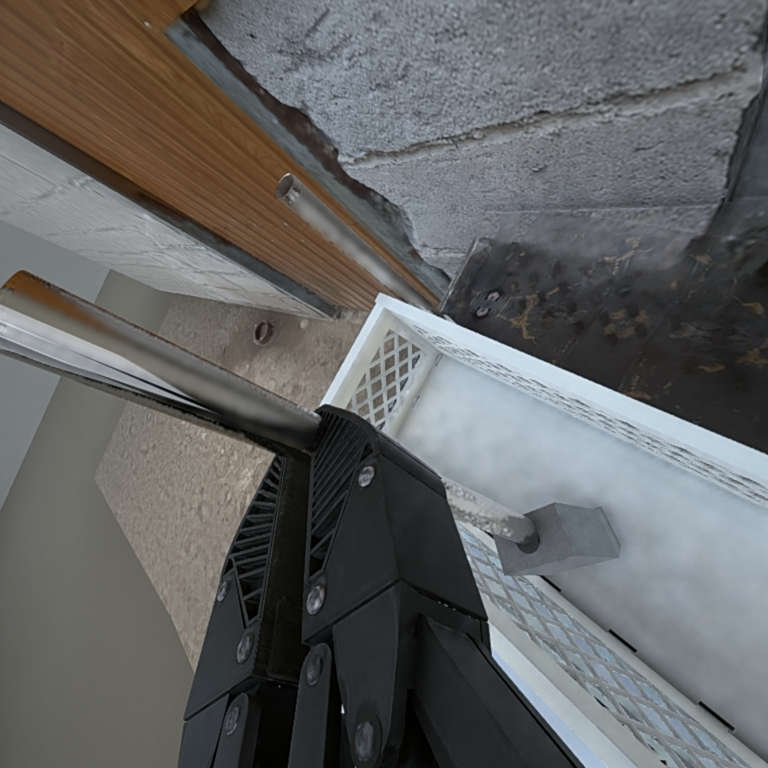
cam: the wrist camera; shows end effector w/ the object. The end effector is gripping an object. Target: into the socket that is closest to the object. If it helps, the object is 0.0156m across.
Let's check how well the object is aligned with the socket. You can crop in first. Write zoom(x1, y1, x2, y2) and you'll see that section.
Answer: zoom(440, 480, 550, 590)
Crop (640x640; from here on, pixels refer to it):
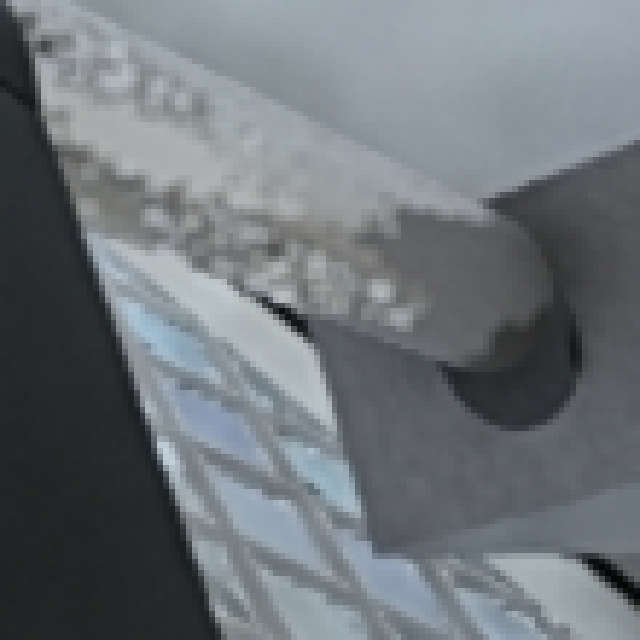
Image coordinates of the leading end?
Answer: [475, 288]
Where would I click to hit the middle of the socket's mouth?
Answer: [504, 339]
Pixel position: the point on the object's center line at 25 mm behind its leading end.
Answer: [367, 242]
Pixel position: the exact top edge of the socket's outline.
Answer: [499, 250]
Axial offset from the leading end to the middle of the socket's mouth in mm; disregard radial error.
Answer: 2.9 mm
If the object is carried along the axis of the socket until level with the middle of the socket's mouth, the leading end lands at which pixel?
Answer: [492, 289]
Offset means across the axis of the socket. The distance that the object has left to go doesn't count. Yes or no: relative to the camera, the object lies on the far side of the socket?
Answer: Yes
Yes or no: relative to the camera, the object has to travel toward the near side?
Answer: Yes
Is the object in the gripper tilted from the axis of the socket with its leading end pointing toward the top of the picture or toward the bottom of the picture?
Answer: down
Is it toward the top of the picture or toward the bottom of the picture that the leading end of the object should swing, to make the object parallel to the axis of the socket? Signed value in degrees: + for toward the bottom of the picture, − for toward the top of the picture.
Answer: -7
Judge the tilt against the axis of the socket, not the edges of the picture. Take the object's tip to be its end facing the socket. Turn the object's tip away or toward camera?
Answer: toward
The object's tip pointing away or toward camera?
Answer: away
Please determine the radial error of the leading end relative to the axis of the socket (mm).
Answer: 4.7
